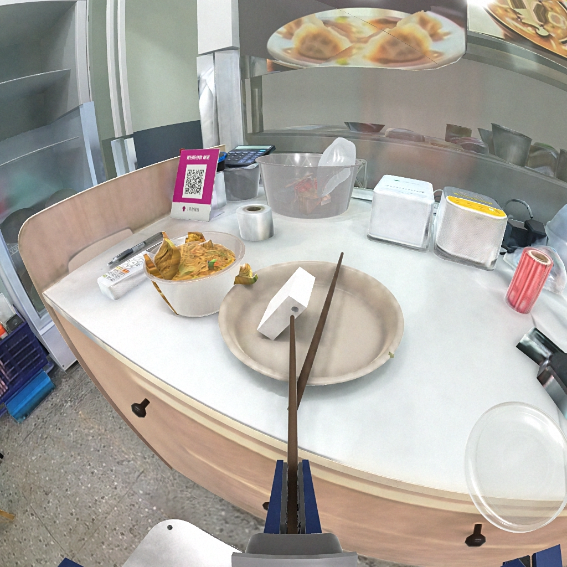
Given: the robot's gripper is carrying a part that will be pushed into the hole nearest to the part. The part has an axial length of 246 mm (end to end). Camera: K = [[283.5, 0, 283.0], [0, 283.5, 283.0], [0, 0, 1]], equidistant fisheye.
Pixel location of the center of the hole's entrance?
(295, 309)
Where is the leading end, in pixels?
(292, 315)
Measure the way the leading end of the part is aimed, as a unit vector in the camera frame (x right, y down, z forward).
[0.02, -0.67, 0.74]
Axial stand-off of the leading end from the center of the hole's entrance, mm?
13 mm
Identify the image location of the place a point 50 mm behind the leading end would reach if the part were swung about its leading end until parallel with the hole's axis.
(277, 358)
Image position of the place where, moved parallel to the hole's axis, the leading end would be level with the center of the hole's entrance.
(295, 306)
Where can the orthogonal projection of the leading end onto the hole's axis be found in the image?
(291, 318)
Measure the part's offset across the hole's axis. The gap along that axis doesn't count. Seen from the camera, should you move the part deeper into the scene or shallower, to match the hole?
Deeper
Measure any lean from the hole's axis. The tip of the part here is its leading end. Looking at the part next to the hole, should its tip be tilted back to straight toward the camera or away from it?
Its tip should be tilted back away from the camera.
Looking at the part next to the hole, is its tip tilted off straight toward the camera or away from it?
Its tip is tilted off toward the camera.
